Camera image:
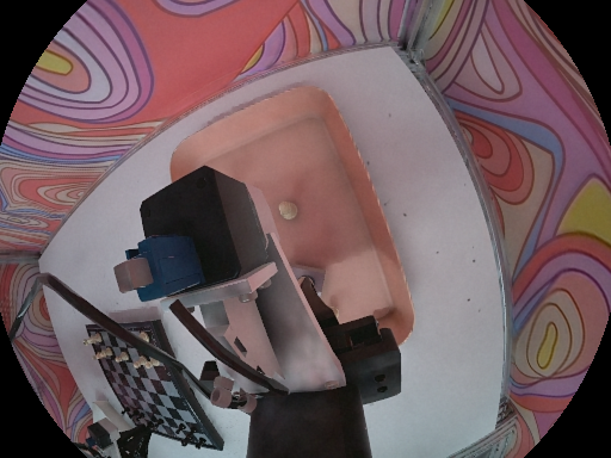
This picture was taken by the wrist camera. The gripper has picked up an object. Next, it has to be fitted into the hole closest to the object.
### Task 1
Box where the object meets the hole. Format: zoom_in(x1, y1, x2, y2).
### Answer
zoom_in(260, 240, 380, 360)
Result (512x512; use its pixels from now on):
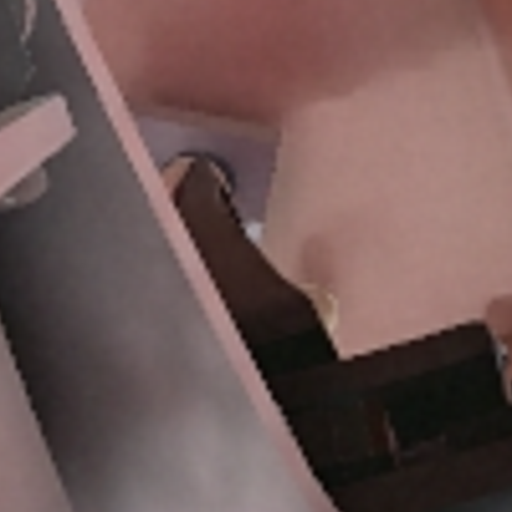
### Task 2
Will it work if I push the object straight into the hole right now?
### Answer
Yes. It's lined up and straight, so push it straight in.
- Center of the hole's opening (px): x=197, y=187
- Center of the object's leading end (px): x=192, y=191
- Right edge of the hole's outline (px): x=237, y=188
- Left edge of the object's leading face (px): x=157, y=190
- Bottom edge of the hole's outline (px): x=197, y=224
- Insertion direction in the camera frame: [0.11, 0.04, 0.99]
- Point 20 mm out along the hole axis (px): x=186, y=208
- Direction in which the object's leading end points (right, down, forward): [0.14, 0.04, 0.99]
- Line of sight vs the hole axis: 13°
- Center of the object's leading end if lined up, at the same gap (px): x=195, y=192
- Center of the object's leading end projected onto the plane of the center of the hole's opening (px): x=195, y=186
